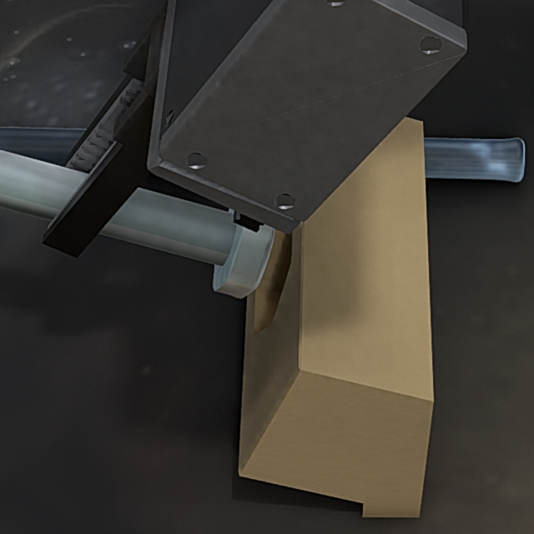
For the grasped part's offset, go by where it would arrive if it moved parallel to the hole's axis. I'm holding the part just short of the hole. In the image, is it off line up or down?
up

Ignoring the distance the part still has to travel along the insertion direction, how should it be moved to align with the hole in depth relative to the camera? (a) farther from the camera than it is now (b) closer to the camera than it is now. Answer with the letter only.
b

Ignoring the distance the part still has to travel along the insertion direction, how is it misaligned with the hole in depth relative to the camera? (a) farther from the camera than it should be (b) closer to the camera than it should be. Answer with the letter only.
a
